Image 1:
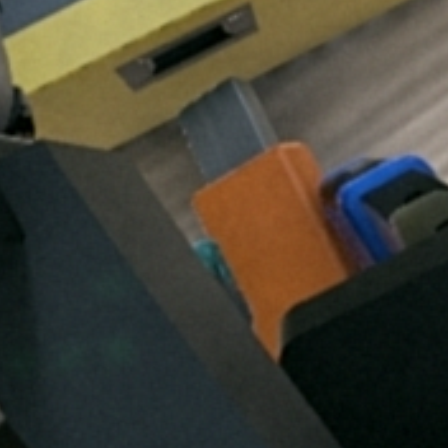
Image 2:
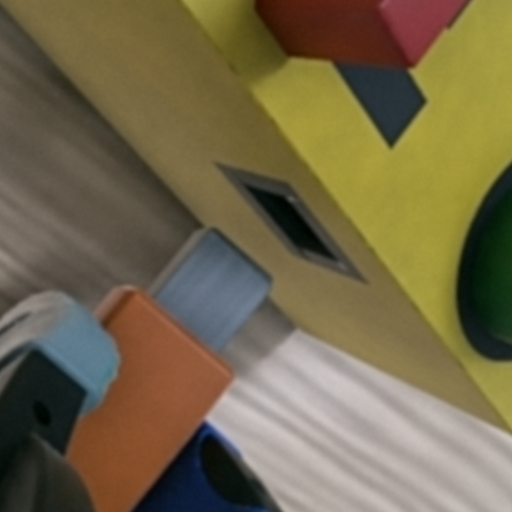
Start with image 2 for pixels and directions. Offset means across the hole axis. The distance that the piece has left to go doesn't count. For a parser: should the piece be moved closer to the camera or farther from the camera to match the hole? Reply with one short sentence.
It should be moved closer to the camera.
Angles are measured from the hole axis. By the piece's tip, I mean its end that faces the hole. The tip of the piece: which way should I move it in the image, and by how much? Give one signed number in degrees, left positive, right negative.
2°
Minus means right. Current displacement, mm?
3.2 mm
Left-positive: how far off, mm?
3.2 mm
